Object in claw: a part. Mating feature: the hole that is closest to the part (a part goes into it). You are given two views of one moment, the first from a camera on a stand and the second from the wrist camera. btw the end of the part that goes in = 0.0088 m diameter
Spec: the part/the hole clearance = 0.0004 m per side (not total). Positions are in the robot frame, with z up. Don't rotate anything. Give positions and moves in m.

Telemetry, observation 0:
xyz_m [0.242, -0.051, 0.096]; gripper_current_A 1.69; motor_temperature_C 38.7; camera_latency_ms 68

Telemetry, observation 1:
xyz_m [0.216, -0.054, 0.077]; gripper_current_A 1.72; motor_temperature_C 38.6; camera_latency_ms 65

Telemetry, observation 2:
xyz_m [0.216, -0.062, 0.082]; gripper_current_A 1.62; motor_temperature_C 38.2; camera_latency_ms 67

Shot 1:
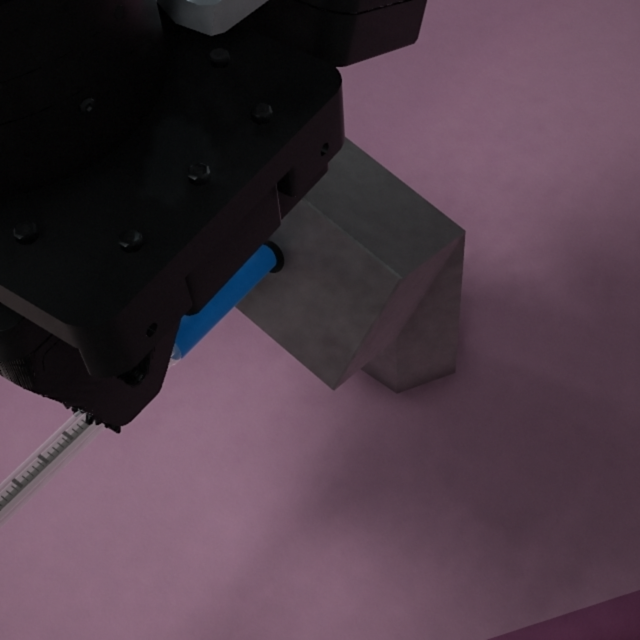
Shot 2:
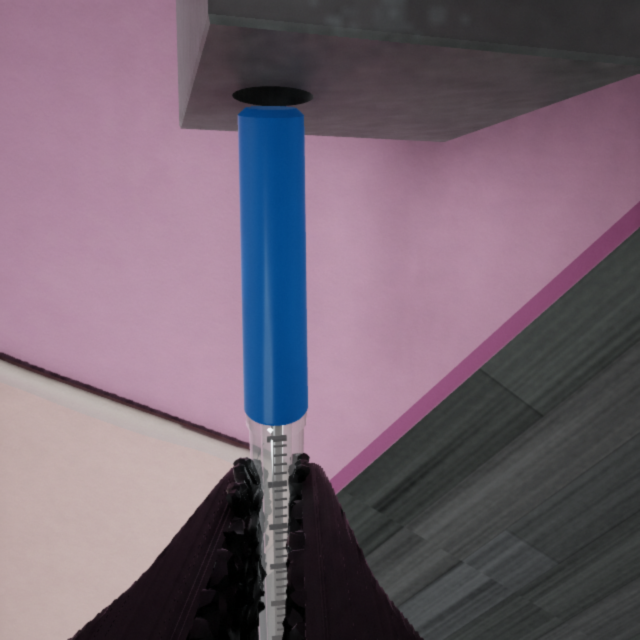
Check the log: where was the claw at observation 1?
[0.216, -0.054, 0.077]
